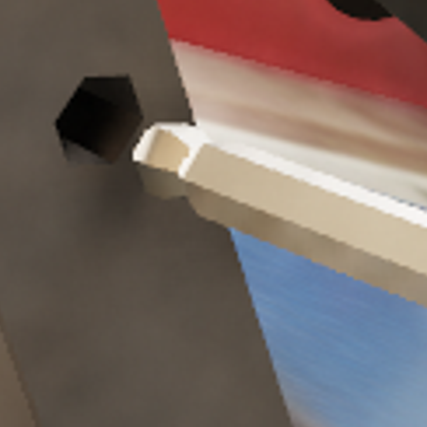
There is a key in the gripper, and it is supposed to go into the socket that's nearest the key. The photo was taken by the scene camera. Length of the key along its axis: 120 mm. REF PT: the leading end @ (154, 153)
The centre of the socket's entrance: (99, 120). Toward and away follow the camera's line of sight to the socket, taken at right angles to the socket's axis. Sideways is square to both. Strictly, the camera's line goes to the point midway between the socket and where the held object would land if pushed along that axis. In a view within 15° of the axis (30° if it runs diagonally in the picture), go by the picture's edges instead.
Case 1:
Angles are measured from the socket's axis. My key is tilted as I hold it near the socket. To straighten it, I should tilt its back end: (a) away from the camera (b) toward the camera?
a
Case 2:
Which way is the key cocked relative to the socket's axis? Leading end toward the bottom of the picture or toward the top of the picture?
Down
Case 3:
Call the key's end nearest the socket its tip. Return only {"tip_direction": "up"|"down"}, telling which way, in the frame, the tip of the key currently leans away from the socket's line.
{"tip_direction": "down"}
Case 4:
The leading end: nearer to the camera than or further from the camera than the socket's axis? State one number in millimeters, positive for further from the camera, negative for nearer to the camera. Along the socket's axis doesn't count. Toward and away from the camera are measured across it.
4.6
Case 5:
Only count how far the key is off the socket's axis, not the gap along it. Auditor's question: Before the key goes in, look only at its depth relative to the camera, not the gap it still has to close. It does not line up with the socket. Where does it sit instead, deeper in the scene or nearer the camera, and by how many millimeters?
Deeper in the scene, 4.6 mm
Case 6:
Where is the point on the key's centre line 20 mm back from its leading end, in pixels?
(331, 222)
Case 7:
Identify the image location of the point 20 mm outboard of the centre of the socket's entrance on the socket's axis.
(277, 210)
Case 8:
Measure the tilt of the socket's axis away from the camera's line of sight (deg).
39°
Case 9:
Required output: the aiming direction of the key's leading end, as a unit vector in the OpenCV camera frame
[-0.59, -0.20, 0.78]
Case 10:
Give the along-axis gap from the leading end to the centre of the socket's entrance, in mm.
1.3 mm
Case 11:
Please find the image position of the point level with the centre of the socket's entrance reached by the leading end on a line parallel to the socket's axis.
(143, 148)
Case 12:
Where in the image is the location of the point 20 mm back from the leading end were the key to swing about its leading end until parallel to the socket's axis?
(334, 244)
